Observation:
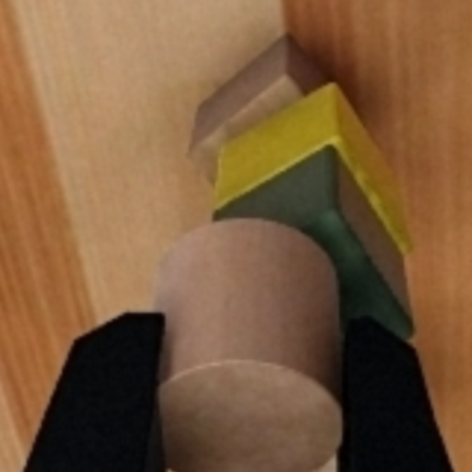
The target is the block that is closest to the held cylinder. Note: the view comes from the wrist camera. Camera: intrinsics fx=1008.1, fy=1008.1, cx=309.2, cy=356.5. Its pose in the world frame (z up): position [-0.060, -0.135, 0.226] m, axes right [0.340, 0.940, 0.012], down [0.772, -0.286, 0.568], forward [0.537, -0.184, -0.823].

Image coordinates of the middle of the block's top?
(309, 313)
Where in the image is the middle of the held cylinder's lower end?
(246, 287)
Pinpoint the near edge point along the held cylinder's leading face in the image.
(246, 217)
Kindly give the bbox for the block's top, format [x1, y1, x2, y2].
[195, 209, 420, 404]
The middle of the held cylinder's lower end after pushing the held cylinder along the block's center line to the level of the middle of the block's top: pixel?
(247, 272)
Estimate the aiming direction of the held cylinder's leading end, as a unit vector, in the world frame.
[-0.22, 0.07, -0.97]
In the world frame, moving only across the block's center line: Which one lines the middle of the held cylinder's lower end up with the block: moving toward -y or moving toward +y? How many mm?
6.7 mm +y
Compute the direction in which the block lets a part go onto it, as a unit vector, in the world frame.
[0.00, 0.00, -1.00]
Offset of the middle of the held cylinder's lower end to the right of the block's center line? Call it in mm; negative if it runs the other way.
-10.3
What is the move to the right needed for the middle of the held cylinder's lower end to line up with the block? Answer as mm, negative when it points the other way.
10.3
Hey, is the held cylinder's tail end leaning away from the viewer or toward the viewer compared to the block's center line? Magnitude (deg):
13° away
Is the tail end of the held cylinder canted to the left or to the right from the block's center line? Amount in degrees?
1° right
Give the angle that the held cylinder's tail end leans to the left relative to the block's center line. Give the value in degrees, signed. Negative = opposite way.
-1
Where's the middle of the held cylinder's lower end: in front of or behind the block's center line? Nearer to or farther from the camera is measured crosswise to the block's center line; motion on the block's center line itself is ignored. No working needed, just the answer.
In front
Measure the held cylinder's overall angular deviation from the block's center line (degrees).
13
